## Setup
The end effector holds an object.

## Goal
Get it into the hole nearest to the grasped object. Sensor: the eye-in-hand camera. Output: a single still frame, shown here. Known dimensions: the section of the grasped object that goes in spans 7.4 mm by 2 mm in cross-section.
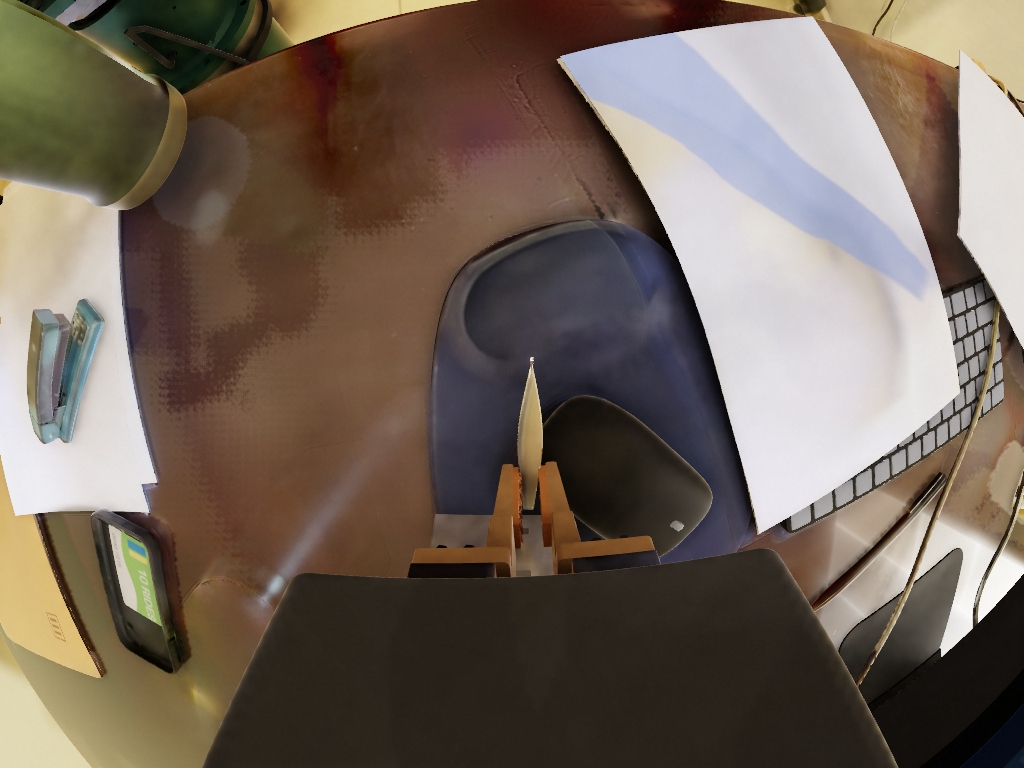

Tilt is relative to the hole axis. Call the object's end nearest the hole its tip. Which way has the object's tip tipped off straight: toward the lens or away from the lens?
Toward the lens, by 8°.
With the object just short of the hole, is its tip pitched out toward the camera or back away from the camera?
Out toward the camera
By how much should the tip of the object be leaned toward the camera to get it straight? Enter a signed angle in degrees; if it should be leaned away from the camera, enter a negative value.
-8°
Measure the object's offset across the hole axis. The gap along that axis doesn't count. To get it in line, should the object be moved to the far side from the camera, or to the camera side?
To the camera side, 2.1 mm.
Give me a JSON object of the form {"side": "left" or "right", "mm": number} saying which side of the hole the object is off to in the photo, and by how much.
{"side": "right", "mm": 3.4}
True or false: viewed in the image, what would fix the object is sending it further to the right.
False
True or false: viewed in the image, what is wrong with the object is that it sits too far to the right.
True
